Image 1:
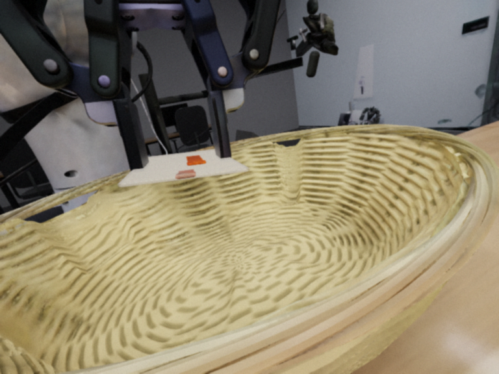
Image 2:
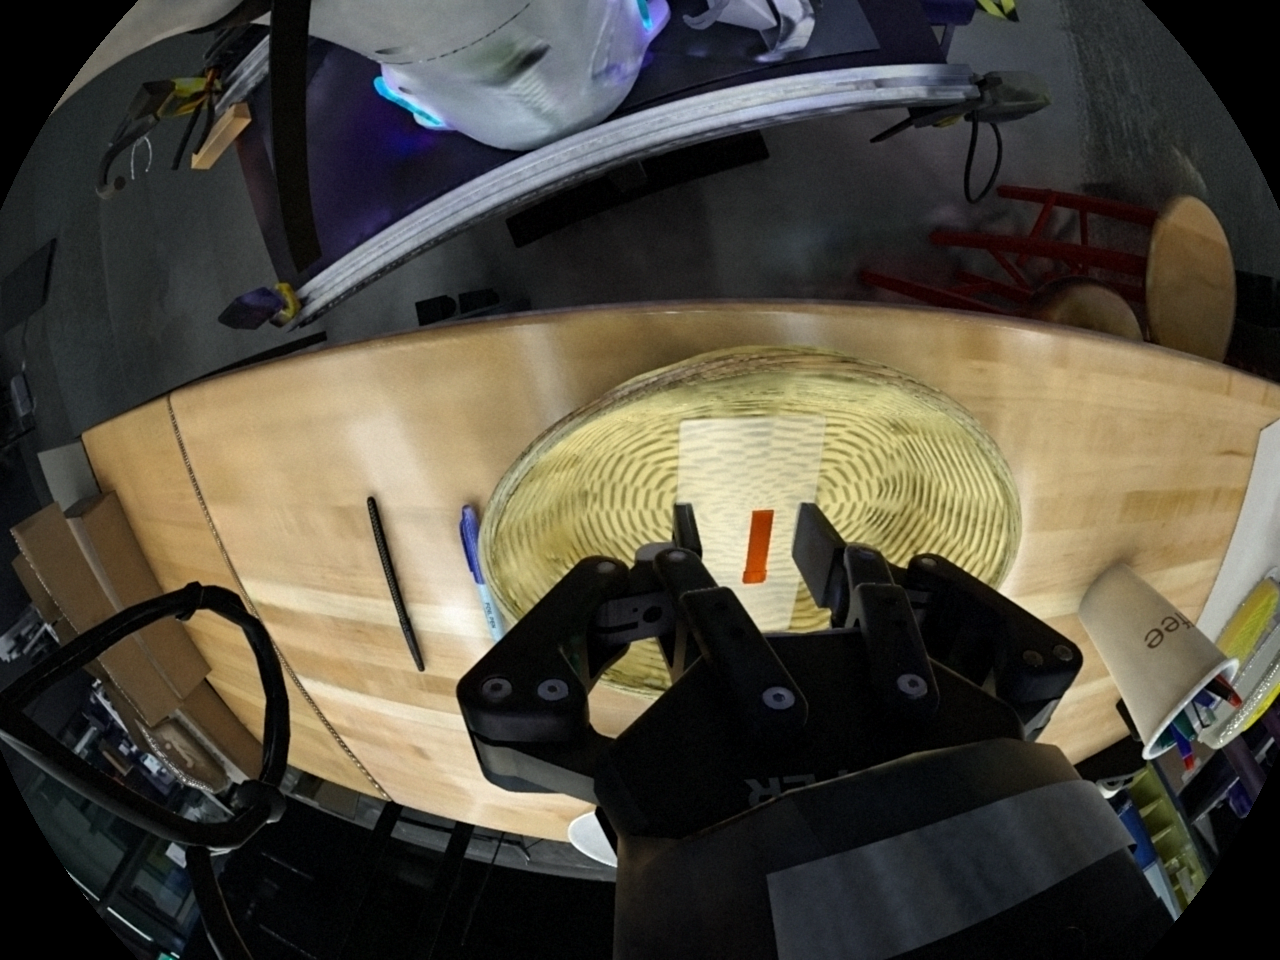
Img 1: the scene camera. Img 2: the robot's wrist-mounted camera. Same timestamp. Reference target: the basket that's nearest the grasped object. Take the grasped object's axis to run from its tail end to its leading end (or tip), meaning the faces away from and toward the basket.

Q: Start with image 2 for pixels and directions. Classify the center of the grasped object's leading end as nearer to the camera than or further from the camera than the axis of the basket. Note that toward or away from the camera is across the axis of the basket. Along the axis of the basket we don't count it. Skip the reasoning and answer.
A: nearer
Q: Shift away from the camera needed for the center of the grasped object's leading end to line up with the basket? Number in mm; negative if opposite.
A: 28
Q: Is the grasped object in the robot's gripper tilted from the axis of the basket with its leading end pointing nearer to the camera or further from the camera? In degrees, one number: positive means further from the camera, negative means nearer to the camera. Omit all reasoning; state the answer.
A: 0.7
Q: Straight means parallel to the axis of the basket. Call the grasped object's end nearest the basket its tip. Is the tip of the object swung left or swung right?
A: It's swung left.
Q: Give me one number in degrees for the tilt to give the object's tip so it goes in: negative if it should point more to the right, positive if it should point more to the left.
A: -7.8°
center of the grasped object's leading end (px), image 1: (184, 163)
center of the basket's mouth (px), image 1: (218, 178)
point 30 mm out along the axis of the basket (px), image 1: (203, 114)
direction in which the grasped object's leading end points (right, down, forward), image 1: [0.08, 0.96, 0.27]
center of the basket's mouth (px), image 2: (769, 580)
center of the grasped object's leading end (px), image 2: (743, 535)
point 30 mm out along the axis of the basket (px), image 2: (778, 632)
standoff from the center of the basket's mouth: 7 mm
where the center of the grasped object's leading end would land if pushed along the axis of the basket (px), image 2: (741, 526)
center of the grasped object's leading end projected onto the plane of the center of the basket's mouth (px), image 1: (187, 174)
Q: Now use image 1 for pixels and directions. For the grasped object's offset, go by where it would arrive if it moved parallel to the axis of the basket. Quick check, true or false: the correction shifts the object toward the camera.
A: True
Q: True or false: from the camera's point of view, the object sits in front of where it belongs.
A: False
